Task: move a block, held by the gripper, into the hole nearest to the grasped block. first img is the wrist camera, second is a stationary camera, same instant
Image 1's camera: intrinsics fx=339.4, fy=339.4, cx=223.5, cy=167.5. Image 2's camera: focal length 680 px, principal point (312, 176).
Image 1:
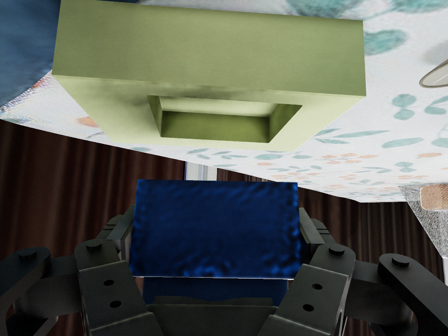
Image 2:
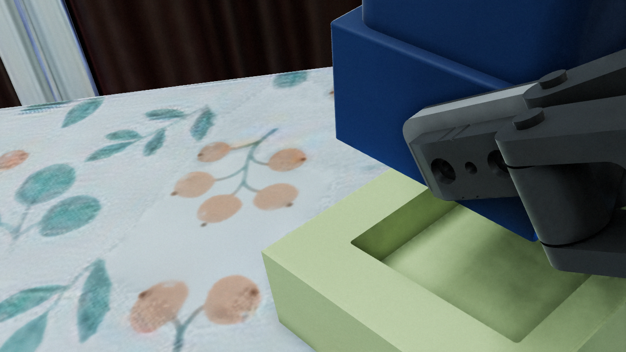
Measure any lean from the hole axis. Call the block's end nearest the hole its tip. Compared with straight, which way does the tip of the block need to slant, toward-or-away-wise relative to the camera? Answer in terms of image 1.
Toward the camera
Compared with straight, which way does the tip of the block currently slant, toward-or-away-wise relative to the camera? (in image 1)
Away from the camera
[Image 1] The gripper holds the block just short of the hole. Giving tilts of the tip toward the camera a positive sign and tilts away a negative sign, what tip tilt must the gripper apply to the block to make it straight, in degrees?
+9°
